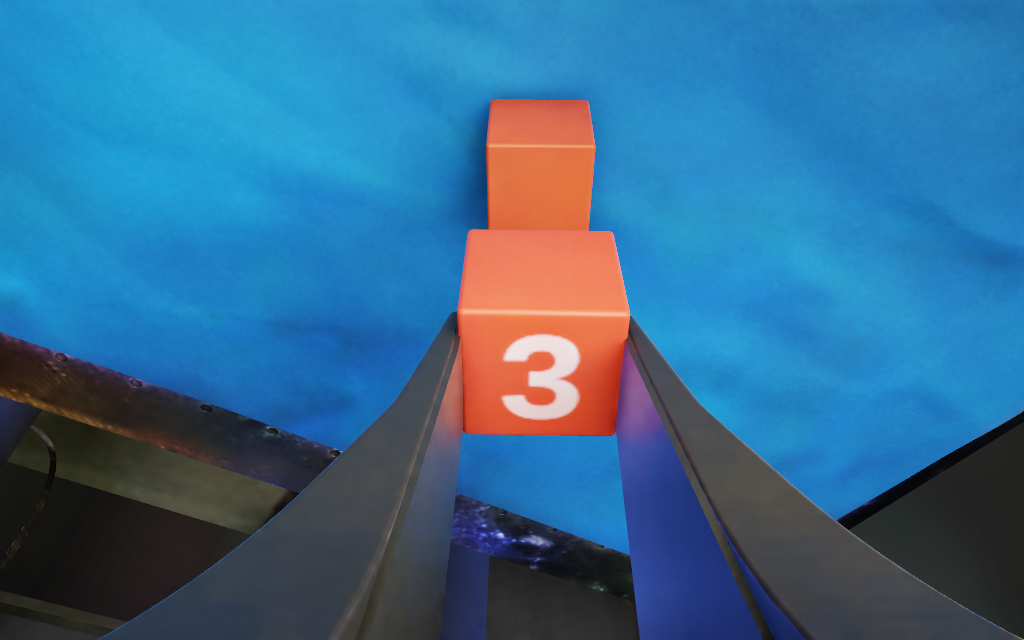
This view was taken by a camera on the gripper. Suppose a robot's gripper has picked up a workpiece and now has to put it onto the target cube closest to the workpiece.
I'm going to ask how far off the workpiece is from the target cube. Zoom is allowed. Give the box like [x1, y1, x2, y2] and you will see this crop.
[290, 0, 870, 580]
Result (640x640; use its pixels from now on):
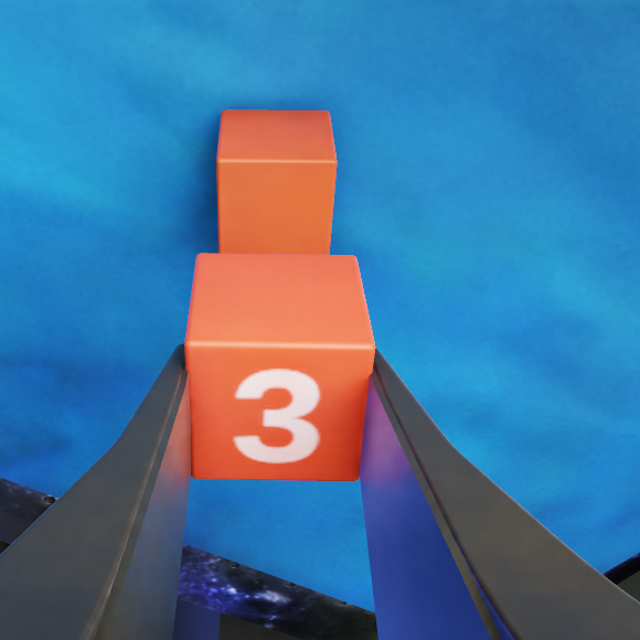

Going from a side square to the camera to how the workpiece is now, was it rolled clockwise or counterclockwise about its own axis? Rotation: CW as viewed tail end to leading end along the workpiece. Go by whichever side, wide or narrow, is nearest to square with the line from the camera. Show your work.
Across its leading end, its midline runs from (198, 318) to (350, 320)
Square to the camera, that would run from (198, 321) to (350, 317)
So it's rolled about 3° clockwise
So: clockwise

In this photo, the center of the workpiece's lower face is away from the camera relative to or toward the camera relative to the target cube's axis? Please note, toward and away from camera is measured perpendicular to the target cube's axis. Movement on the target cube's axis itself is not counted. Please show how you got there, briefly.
Leading end at (274, 319), target cube at (275, 213)
Gap along the axis ≈ 55.4 mm
Pushed straight on, it lands at (272, 181)
Its miss has a component of 32.2 px toward the camera
Scale that way ≈ 3.5 px/mm
Offset = 32.2 / 3.5 = 9.2 mm
So: toward

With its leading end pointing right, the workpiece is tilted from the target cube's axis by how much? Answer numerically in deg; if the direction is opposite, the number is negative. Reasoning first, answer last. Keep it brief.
Leading end at (274, 319)
20 mm back along its center line: (276, 382)
If it were straight, that would be at (275, 390)
The difference has a component of 1.0 px right
At about 5.69 px/mm, that's 1.0 / 5.69 = 0.2 mm
Its tail end leans asin(0.2 / 20) = 1° that way, so its leading end points left
So: -1

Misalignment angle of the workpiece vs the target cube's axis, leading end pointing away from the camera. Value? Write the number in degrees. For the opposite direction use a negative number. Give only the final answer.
5

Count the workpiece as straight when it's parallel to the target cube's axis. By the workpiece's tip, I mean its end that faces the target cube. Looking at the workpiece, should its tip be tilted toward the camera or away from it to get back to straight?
toward

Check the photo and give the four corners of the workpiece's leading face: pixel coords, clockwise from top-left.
(196, 251), (357, 252), (344, 380), (200, 378)

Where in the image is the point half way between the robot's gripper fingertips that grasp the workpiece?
(269, 357)

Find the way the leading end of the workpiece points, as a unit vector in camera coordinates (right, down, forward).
[0.01, -0.58, 0.81]

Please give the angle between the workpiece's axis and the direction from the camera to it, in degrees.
33°

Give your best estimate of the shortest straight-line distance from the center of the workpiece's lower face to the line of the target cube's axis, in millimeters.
9.2 mm
